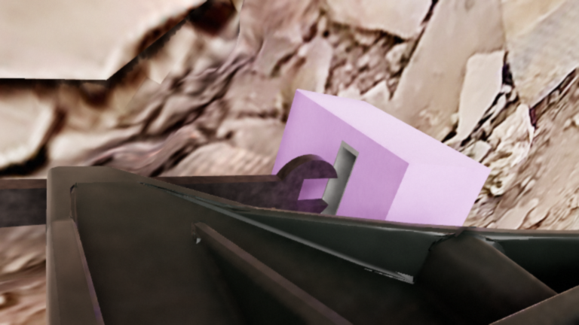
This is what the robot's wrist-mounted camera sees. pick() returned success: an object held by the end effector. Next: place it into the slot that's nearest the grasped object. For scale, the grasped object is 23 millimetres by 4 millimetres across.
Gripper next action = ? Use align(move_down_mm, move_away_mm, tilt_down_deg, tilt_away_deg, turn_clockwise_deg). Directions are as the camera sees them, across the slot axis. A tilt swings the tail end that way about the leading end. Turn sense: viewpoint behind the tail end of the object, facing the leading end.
align(-0.1, 0.0, -3, 3, 0)
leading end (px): [329, 188]
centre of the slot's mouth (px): [335, 188]
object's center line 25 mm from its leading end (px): [263, 191]
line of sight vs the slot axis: 52 deg
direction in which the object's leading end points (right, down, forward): [0.83, 0.00, 0.56]
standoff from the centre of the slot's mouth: 2 mm
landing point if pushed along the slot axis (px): [335, 188]
